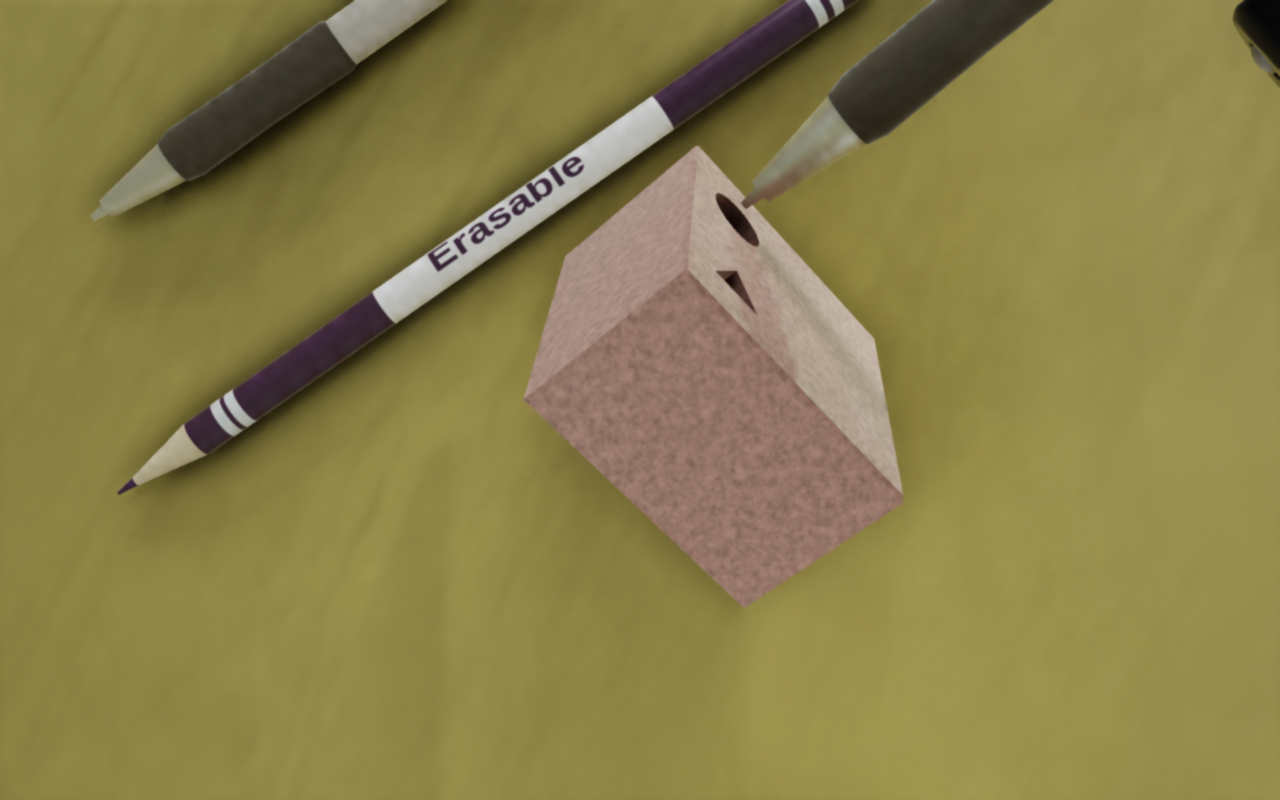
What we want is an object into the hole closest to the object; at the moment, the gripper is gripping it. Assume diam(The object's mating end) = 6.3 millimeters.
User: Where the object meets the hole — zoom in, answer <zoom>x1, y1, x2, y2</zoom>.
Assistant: <zoom>640, 70, 900, 330</zoom>
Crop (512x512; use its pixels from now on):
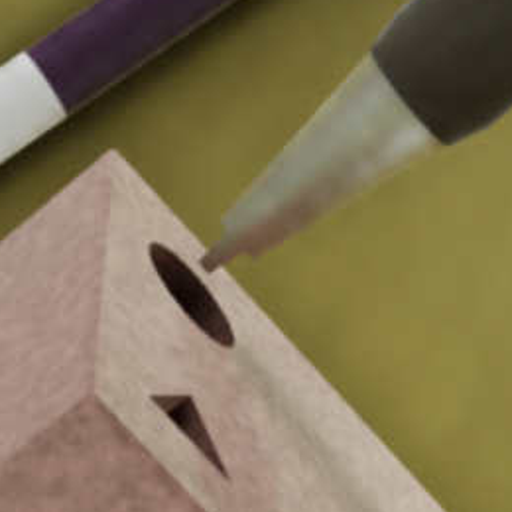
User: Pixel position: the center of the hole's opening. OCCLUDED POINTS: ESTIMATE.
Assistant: [192, 294]
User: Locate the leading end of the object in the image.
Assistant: [204, 267]
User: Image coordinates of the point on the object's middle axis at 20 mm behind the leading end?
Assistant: [425, 82]
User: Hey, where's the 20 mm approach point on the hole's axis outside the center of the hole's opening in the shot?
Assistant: [415, 114]
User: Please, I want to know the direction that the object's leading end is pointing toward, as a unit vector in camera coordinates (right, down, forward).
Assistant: [-0.73, 0.58, 0.37]
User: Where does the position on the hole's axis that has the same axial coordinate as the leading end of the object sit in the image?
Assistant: [209, 281]
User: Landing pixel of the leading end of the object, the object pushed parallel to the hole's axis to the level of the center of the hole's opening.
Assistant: [187, 280]
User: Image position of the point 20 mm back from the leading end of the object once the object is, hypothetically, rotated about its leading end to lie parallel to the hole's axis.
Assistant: [427, 86]
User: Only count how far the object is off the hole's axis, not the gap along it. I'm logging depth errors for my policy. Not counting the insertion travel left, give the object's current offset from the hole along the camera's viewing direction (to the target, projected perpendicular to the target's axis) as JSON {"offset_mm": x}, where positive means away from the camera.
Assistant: {"offset_mm": 2}
